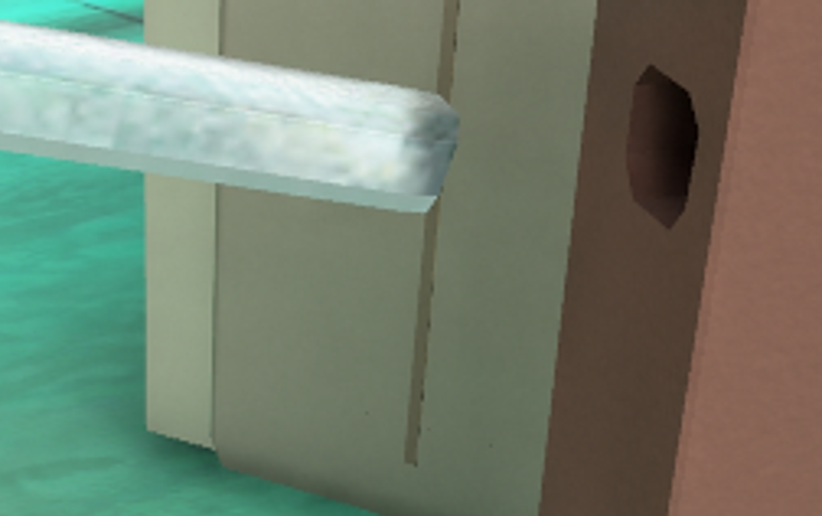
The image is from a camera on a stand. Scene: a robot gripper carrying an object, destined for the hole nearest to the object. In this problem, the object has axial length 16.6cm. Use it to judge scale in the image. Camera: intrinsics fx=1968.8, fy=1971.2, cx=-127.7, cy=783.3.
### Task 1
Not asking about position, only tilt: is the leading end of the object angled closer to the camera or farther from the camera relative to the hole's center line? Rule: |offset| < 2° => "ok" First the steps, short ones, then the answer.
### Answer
If it were straight, the object would be seen about 75° from end-on
It's seen about 71° from end-on
Its tail end leans 75 - 71 = 4° closer to the camera, so its leading end points farther from the camera
So: Farther
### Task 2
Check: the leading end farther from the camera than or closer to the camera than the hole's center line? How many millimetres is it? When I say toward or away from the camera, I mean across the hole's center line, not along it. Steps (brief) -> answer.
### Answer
Leading end at [433, 154], hole at [659, 147]
Gap along the axis ≈ 13.1 mm
Pushed straight in, it lands at [624, 137]
Its miss has a component of 36.1 px farther from the camera
Scale that way ≈ 5.55 px/mm
Offset = 36.1 / 5.55 = 6.5 mm
So: 6.5 mm farther
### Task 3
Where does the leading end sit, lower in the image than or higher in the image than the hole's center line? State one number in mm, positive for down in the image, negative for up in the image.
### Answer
-0.9
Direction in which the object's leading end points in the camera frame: [0.99, 0.12, 0.12]
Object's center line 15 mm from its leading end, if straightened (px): [215, 174]
